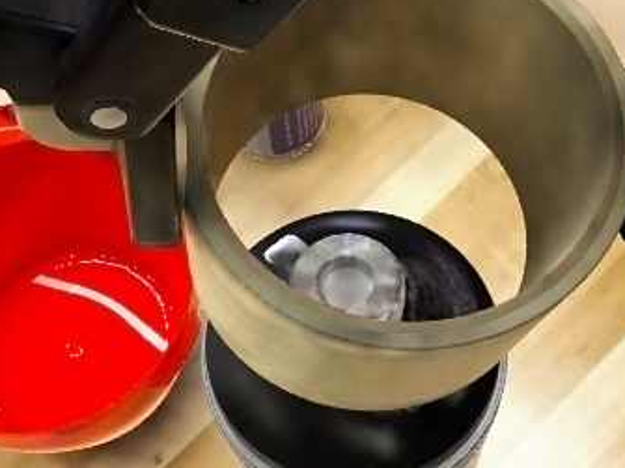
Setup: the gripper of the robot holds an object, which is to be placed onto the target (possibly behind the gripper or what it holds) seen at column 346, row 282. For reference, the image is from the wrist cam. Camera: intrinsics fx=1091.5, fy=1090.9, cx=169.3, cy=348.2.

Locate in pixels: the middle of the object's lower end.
(365, 237)

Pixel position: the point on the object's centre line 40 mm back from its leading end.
(396, 144)

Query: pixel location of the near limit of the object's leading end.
(369, 413)

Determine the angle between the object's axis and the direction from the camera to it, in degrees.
20 degrees

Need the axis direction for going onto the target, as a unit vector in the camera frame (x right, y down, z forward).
[0.17, 0.35, 0.92]

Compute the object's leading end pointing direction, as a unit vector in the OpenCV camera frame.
[0.06, 0.24, 0.97]

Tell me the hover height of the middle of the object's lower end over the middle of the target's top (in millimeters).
27 mm

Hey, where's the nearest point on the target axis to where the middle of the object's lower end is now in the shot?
(342, 221)

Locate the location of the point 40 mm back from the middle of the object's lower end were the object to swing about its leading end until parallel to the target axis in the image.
(363, 114)

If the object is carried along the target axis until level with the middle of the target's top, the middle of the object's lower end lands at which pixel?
(366, 297)

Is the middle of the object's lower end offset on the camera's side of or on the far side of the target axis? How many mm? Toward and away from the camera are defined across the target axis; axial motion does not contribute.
Camera's side, 3 mm

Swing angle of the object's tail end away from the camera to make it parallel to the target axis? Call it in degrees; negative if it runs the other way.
7

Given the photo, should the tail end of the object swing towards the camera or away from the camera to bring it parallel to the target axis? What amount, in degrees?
Away, 7 degrees

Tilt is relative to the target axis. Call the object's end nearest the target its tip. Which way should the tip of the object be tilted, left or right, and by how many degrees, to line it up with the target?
Right, 6 degrees

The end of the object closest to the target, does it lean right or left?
It leans left.

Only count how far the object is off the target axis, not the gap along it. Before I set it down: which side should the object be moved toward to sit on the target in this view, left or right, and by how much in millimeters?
Left, 4 millimeters

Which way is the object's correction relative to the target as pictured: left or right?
Left
